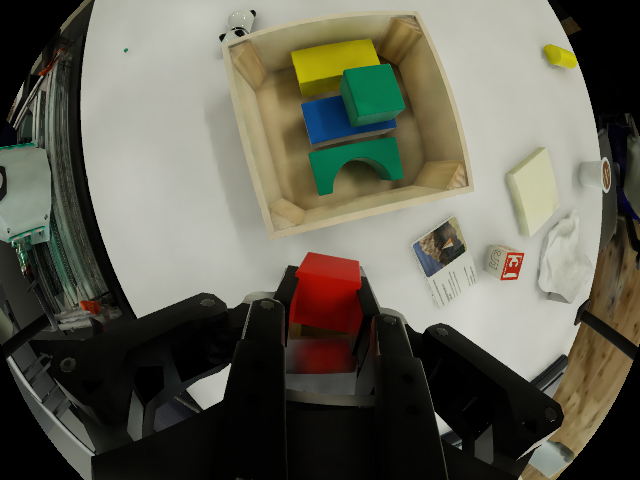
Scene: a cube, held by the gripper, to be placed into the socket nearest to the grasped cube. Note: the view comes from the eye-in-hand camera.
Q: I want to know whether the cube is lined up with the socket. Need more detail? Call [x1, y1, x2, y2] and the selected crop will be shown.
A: [280, 240, 410, 370]
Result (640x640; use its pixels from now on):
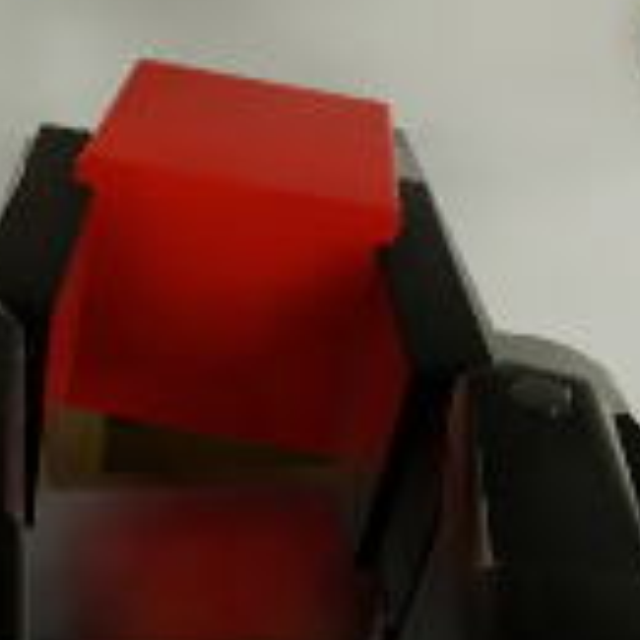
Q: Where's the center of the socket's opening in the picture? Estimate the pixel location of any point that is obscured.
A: [219, 386]
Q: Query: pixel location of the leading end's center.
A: [211, 357]
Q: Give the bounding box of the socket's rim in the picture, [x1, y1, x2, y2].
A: [74, 311, 370, 472]
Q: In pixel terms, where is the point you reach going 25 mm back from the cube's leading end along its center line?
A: [248, 153]
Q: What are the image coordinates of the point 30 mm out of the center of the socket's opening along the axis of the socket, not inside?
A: [214, 146]
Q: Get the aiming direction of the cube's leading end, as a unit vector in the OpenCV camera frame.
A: [-0.15, 0.95, 0.26]
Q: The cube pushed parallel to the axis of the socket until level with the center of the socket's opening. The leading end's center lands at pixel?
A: [212, 396]
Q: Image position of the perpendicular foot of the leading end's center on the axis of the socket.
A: [219, 347]
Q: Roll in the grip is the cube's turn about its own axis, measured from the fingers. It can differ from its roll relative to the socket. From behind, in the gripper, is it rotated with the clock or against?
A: with
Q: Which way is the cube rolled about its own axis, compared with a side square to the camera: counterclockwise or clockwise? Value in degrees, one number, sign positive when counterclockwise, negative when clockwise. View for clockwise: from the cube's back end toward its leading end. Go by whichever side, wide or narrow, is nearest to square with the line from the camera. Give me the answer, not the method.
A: -1.0
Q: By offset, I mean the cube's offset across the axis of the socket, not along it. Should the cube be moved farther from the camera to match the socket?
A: Yes
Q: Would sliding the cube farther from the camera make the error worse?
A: No
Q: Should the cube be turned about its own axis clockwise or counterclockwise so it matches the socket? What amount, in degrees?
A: counterclockwise, 7.4°
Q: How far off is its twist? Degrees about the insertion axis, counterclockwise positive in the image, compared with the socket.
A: -7.4
